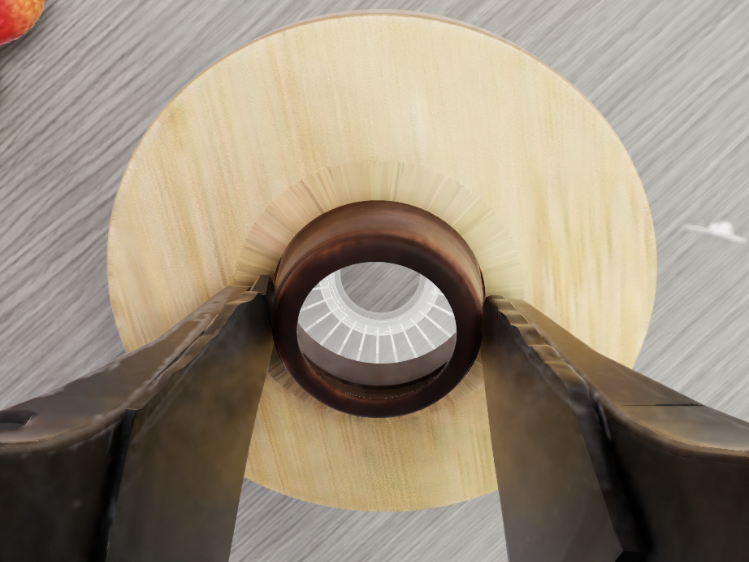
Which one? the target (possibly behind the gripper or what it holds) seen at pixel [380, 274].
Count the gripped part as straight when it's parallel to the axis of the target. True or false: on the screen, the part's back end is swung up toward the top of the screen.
False
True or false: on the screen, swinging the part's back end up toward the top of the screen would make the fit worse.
False
